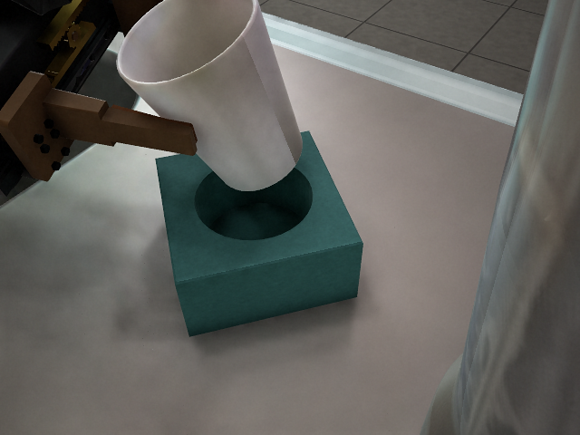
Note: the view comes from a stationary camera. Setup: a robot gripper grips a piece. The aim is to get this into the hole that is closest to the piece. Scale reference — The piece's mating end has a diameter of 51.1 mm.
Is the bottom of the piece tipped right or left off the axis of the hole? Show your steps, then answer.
Bottom at x=260, y=156
50 mm back along its center line: x=214, y=79
If it were straight, that would be at x=254, y=64
The difference has a component of 40.6 px left
At about 2.37 px/mm, that's 40.6 / 2.37 = 17.1 mm
Its back end leans asin(17.1 / 50) = 20° that way, so its bottom points right
Answer: right

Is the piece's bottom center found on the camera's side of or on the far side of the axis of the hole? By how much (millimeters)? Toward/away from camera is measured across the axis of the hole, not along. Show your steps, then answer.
Bottom at x=260, y=156, hole at x=253, y=196
Gap along the axis ≈ 9.5 mm
Pushed straight in, it lands at x=261, y=170
Its miss has a component of 24.7 px away from the camera
Scale that way ≈ 1.38 px/mm
Offset = 24.7 / 1.38 = 17.9 mm
Answer: 17.9 mm to the far side

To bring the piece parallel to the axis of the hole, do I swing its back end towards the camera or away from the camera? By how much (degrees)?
5° away
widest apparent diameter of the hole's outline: 119 px
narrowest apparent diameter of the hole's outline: 82 px
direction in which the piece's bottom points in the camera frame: [0.35, 0.56, 0.75]
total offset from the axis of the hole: 18.6 mm
